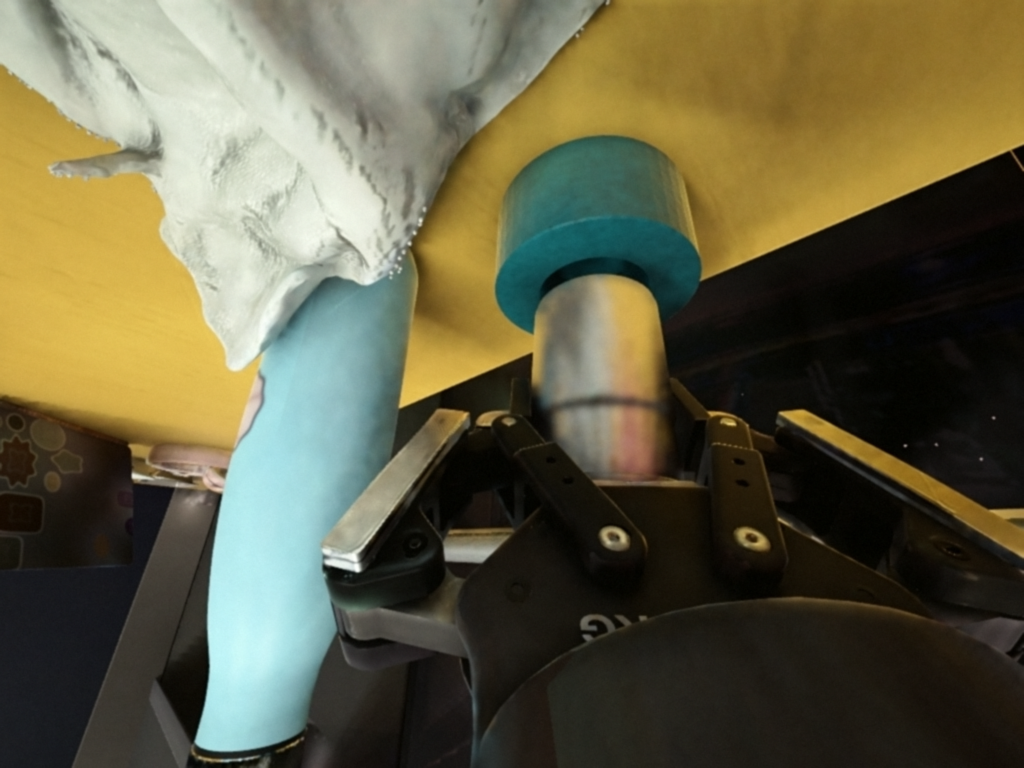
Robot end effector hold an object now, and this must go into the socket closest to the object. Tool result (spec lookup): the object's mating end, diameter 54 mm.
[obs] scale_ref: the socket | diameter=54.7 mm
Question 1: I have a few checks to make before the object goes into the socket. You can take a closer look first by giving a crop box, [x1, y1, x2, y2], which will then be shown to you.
[410, 140, 890, 620]
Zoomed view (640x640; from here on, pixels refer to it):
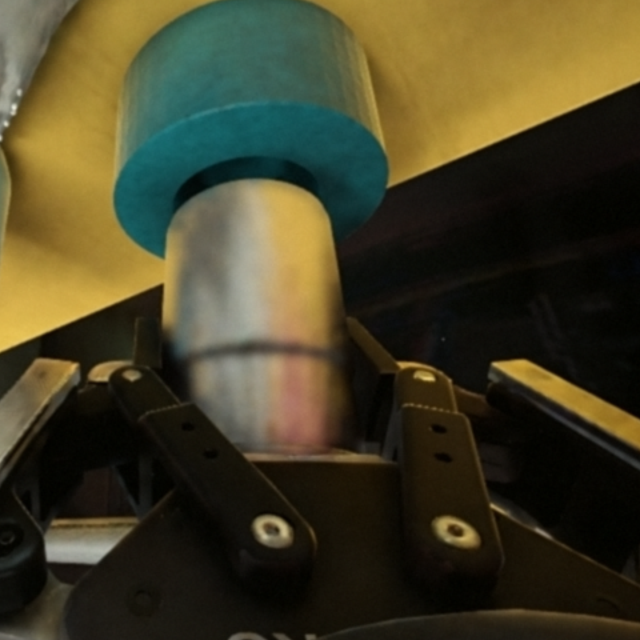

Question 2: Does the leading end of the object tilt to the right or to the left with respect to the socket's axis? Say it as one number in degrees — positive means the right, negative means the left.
1

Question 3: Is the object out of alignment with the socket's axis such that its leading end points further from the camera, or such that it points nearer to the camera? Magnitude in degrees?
further, 3°

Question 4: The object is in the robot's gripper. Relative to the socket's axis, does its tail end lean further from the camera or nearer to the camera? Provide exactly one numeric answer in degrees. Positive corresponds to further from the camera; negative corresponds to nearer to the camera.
-3

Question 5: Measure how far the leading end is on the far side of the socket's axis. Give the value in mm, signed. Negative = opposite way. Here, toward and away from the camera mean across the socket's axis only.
-14.0

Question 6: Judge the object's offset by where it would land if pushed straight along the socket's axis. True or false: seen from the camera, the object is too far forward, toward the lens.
True
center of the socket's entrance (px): [244, 206]
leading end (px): [245, 225]
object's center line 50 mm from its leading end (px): [252, 362]
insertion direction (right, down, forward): [0.03, -0.92, 0.40]
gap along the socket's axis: 18.1 mm
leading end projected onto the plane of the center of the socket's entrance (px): [242, 183]
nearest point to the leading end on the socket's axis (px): [247, 247]
